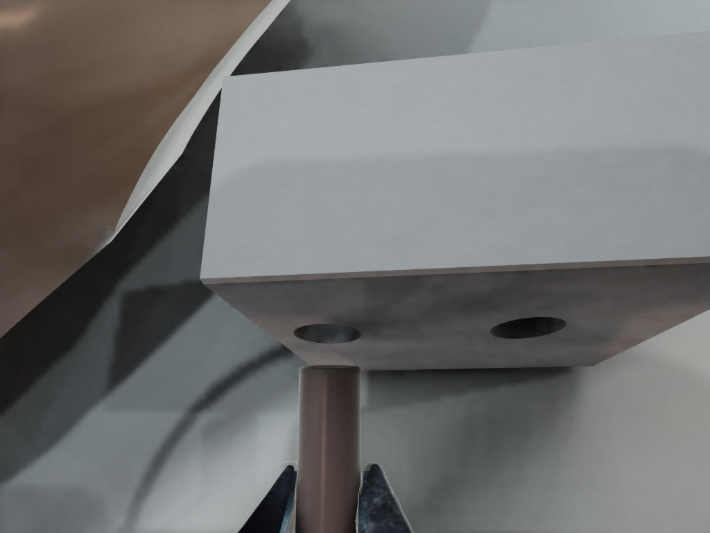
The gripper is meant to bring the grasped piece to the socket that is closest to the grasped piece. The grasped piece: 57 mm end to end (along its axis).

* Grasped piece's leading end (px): [330, 366]
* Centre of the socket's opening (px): [327, 334]
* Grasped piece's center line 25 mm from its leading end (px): [328, 501]
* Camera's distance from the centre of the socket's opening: 10.3 cm
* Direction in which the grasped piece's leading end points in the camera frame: [0.00, -0.99, 0.16]
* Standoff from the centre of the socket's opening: 6.8 mm
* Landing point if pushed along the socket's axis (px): [330, 332]
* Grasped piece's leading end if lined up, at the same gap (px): [327, 367]
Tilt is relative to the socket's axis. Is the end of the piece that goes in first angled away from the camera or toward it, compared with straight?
toward
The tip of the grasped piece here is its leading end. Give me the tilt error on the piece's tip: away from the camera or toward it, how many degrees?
Toward the camera, 10.9°
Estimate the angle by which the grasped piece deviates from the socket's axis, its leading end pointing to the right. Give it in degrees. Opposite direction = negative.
-0.3
